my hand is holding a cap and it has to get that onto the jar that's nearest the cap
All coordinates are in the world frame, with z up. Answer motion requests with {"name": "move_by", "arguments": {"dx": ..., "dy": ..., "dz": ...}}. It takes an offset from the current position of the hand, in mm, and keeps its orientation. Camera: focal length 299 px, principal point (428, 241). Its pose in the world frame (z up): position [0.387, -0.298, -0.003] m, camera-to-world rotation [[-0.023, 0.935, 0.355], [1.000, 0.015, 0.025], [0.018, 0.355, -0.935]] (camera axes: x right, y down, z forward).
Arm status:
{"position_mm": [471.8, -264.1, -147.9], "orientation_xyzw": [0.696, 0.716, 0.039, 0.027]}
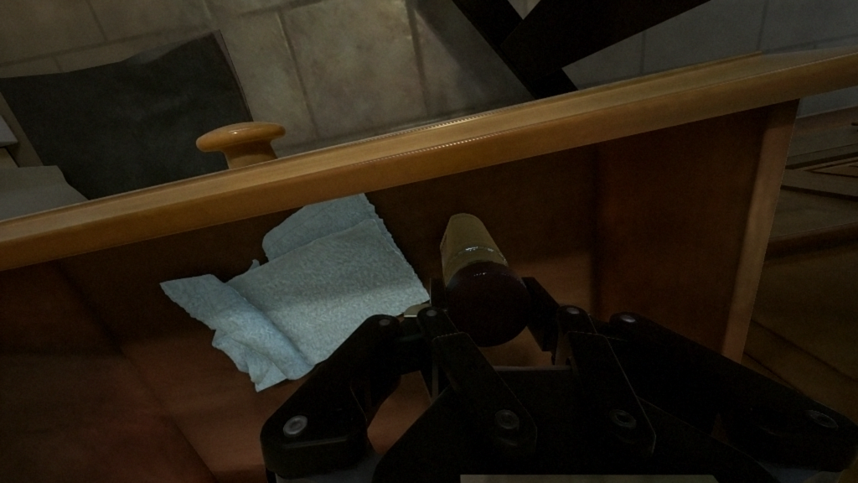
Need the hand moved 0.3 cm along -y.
{"name": "move_by", "arguments": {"dx": 0.0, "dy": -3.0, "dz": 0.0}}

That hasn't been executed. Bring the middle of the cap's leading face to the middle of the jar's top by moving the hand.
{"name": "move_by", "arguments": {"dx": 3.7, "dy": 2.2, "dz": -20.8}}
